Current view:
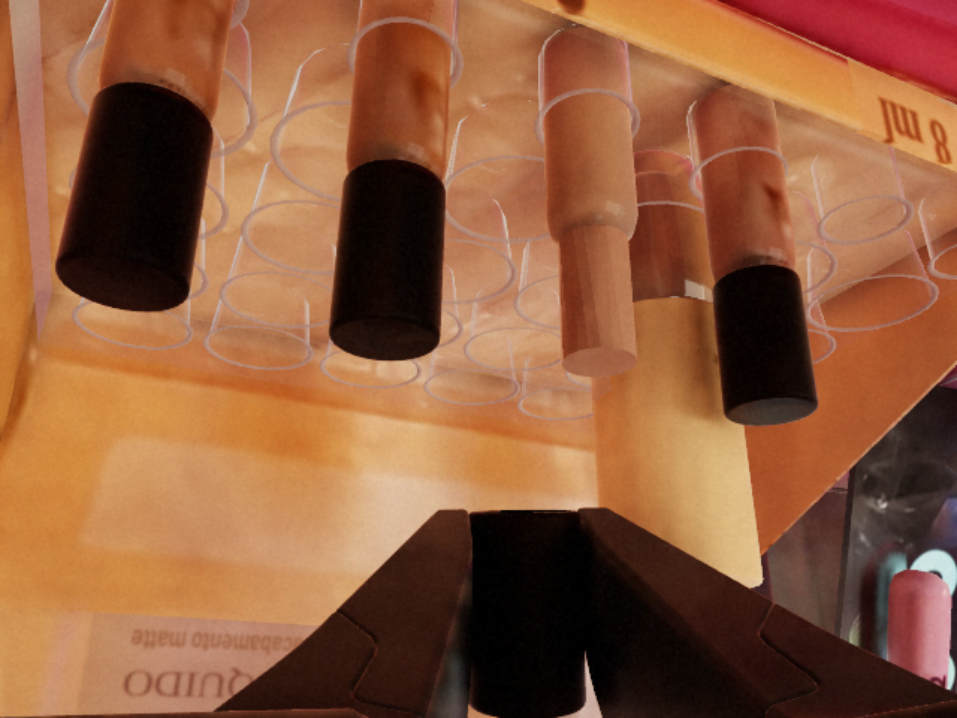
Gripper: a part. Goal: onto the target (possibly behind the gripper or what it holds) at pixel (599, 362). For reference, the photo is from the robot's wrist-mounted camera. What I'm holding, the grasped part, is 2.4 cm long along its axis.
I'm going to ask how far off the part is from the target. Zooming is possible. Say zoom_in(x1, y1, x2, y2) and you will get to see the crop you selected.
zoom_in(310, 188, 840, 718)
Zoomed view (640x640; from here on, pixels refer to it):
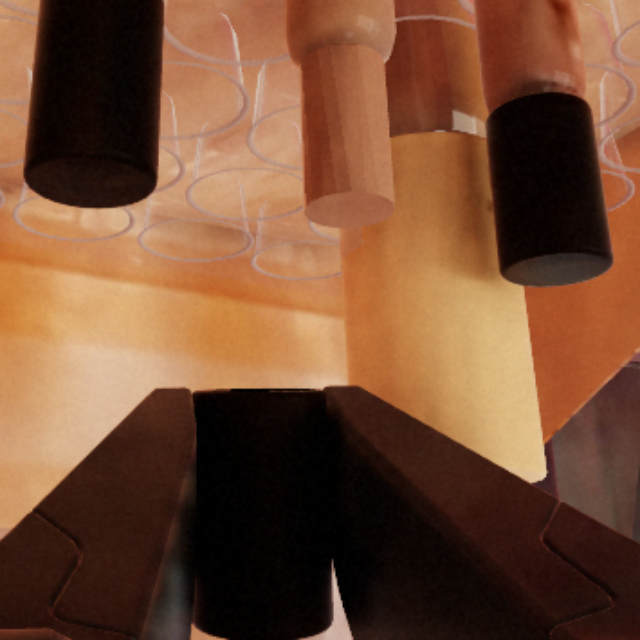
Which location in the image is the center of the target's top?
[349, 210]
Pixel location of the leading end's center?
[258, 389]
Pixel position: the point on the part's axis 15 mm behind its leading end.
[261, 535]
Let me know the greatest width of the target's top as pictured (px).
90 px
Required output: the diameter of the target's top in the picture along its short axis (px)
36 px
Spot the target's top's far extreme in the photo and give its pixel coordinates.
[347, 228]
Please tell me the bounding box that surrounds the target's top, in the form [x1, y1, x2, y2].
[303, 192, 394, 228]
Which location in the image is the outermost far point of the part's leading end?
[261, 388]
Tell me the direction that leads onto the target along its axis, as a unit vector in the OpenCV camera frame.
[0.01, -0.92, 0.40]
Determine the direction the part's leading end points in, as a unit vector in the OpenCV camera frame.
[-0.01, -0.99, 0.16]
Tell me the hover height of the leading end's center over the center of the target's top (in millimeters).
23.3 mm
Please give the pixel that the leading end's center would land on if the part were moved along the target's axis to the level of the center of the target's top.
[256, 192]
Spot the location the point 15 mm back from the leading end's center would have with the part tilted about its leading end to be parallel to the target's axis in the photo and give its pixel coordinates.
[260, 537]
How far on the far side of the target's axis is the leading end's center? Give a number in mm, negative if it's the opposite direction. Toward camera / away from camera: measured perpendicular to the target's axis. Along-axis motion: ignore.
-6.4
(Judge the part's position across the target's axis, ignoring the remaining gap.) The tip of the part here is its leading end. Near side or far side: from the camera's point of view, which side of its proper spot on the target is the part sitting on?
Near side
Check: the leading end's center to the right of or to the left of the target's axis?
left
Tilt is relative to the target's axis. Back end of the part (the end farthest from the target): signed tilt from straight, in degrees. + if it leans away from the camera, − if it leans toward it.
15°
